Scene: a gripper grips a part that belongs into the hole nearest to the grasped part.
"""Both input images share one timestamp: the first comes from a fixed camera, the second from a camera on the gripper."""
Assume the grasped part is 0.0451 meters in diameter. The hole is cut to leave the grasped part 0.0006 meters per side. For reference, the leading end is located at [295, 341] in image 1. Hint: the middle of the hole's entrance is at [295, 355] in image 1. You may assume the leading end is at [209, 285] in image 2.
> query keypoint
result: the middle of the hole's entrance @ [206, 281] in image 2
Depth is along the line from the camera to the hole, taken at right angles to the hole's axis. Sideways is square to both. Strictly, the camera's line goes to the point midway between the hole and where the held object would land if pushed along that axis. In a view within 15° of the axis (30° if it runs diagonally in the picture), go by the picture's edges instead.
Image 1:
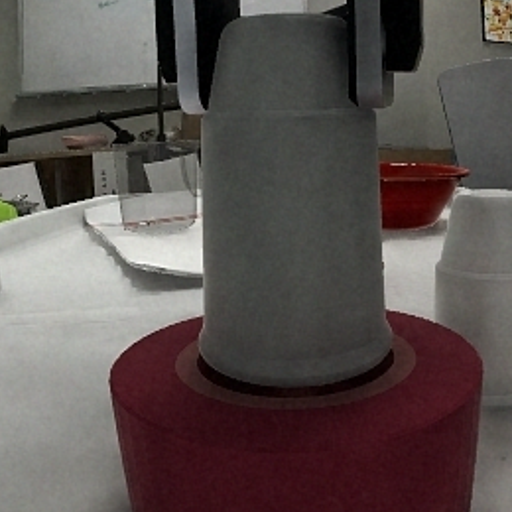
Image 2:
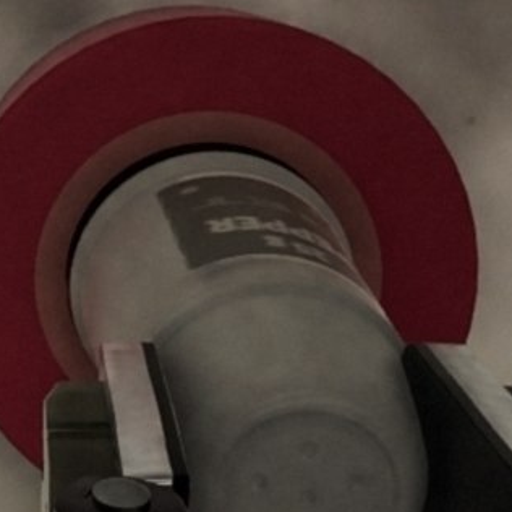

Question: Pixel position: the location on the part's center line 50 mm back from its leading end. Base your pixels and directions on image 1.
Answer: [289, 124]
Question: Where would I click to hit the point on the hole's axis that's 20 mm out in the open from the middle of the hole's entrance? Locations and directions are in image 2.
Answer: [222, 313]
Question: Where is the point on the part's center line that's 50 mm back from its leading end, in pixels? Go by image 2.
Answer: [266, 411]
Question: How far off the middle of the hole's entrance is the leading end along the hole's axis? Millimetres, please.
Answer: 3 mm
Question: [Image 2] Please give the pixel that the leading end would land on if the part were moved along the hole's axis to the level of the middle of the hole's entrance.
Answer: [206, 280]
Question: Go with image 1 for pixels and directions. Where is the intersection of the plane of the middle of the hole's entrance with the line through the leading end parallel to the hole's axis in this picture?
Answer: [296, 355]
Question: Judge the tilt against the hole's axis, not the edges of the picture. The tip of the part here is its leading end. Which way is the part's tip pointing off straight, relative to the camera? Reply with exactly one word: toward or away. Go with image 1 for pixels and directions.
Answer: away
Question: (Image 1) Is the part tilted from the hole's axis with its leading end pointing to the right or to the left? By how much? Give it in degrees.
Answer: left, 0.1°
